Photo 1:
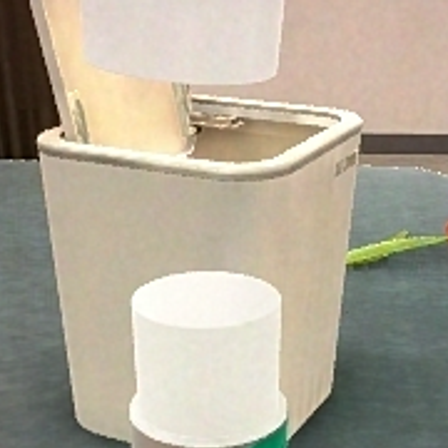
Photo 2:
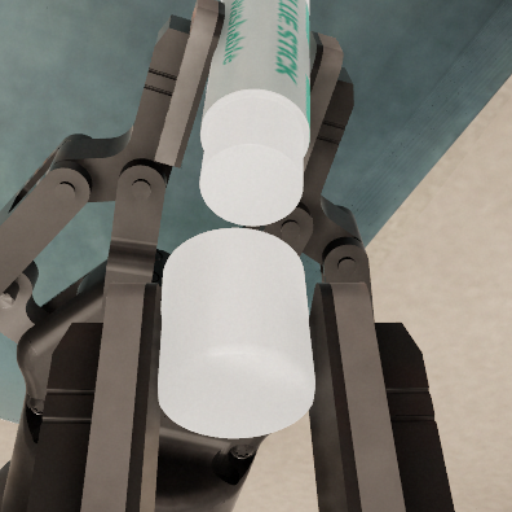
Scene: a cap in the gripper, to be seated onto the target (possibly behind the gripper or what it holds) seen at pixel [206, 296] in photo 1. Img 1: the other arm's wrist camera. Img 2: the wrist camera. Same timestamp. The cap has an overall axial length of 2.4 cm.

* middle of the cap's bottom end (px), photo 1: (179, 64)
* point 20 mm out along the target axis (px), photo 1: (203, 142)
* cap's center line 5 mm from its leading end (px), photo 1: (182, 18)
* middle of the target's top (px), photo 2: (251, 188)
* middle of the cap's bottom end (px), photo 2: (233, 278)
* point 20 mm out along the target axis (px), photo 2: (245, 259)
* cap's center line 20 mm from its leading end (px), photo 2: (236, 376)
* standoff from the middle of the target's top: 28 mm
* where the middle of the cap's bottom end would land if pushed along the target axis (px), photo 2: (242, 172)
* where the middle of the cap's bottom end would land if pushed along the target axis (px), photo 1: (186, 288)
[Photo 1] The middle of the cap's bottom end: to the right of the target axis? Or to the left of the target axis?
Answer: left
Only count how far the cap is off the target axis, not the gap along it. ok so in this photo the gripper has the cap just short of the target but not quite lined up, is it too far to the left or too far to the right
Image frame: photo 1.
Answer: too far to the left
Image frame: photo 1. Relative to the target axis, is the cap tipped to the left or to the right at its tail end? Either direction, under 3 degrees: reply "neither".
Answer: right
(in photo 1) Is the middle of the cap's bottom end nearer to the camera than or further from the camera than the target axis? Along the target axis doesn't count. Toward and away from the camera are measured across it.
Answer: further
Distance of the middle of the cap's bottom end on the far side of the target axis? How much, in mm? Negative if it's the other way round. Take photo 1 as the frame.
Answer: +3
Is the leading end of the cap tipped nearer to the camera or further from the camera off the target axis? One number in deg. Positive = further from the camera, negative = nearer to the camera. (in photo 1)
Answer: +0.4
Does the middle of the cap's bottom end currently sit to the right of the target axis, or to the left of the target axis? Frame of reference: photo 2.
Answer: left
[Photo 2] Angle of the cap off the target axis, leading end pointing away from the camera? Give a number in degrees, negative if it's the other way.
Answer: -1.5
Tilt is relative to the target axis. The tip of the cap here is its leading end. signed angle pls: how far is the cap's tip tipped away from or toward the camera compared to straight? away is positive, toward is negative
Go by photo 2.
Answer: -1.5°
